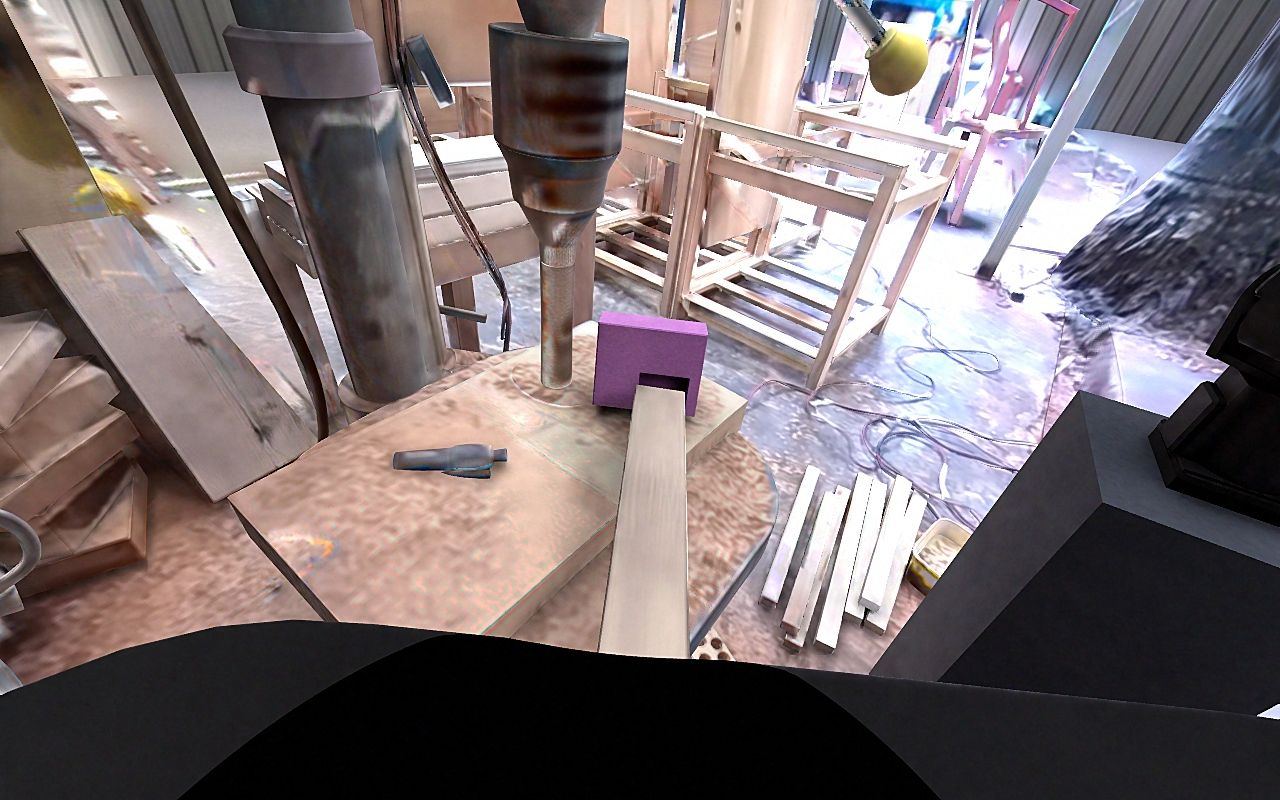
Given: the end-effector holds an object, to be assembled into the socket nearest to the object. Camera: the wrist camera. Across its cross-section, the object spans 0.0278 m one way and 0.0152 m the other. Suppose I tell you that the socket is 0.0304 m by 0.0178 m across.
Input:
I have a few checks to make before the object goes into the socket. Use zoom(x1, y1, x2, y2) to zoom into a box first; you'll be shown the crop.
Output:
zoom(570, 320, 790, 540)
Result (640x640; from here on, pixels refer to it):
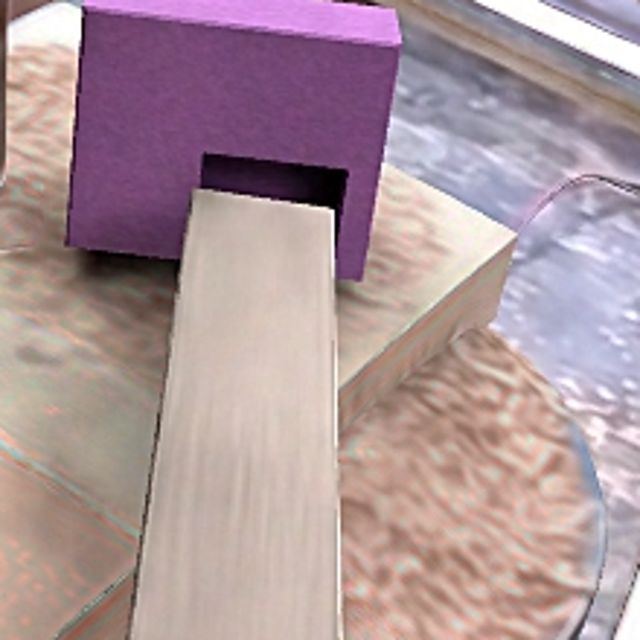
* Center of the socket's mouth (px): (270, 200)
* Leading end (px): (257, 230)
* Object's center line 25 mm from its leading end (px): (252, 300)
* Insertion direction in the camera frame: [0.06, -0.42, 0.91]
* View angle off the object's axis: 31°
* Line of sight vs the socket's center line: 24°
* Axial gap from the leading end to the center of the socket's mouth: 21 mm
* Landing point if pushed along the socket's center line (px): (259, 187)

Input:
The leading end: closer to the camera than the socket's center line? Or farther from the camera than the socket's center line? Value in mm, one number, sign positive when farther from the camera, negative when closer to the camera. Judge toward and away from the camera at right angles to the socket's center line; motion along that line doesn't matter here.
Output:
-3

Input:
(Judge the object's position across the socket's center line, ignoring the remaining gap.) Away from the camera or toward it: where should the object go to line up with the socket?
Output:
Away from it

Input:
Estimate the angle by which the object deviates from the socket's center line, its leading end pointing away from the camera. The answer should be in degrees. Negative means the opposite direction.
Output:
-6

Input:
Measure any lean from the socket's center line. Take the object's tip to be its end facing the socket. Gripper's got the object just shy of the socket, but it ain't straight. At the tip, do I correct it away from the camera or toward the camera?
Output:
Away

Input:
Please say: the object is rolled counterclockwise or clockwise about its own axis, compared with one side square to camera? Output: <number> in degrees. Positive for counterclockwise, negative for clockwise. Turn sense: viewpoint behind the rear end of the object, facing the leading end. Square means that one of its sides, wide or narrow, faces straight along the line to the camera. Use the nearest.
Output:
-6
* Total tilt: 6°
